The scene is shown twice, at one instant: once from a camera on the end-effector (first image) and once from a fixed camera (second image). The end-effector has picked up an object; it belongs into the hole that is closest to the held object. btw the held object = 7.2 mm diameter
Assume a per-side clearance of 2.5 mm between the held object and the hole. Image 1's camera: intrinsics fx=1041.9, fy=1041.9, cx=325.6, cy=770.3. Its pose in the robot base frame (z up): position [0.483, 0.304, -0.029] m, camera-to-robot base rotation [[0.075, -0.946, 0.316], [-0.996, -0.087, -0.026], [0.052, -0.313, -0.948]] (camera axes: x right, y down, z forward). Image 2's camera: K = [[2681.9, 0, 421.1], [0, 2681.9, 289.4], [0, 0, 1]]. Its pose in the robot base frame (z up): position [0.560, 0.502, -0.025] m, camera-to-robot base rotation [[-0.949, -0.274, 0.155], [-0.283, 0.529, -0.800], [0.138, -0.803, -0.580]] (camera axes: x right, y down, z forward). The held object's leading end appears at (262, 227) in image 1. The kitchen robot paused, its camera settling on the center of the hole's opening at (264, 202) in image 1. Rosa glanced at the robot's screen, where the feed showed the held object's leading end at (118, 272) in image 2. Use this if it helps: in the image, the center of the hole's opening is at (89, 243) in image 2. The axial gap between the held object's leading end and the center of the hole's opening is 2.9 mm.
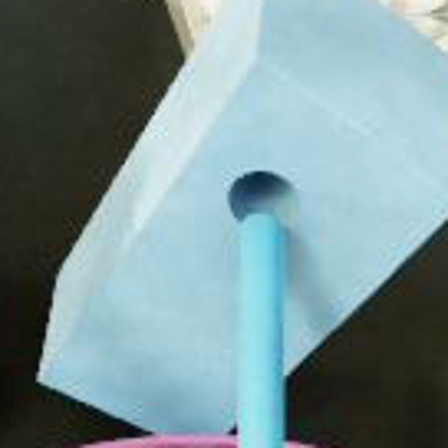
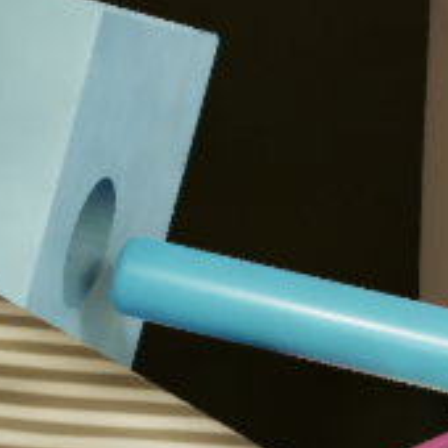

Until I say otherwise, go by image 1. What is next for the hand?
Swing the object's rear end 5° left, pivoting on its leading end. Move the object 2 mm toward the camera. Then guide it straight in.
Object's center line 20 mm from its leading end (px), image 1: (261, 325)
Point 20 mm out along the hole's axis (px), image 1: (252, 299)
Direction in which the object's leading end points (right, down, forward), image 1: [-0.01, -0.95, 0.31]
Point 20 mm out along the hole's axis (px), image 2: (301, 305)
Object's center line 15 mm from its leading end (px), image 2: (280, 311)
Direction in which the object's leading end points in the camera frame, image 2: [-0.97, -0.23, 0.08]
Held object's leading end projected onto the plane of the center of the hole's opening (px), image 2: (87, 263)
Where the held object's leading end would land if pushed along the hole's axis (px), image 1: (264, 213)
